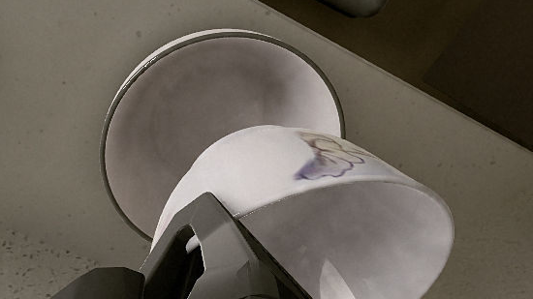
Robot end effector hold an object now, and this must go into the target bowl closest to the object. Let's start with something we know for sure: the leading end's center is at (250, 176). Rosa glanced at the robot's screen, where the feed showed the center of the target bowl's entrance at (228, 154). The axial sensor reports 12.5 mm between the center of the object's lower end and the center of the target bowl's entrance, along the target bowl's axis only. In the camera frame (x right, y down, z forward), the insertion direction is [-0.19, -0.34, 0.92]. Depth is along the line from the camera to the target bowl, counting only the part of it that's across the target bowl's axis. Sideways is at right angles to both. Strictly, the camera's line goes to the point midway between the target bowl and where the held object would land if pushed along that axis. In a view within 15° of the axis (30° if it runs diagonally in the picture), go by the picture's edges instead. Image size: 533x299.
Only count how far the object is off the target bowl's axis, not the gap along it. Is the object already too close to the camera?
No
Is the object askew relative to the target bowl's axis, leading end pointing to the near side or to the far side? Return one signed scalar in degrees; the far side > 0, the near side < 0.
-18
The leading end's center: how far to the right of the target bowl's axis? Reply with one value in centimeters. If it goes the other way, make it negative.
0.50
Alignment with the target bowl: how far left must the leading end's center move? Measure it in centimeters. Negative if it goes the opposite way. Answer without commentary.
0.50
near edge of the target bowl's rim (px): (179, 48)
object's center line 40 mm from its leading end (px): (283, 253)
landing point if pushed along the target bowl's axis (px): (244, 163)
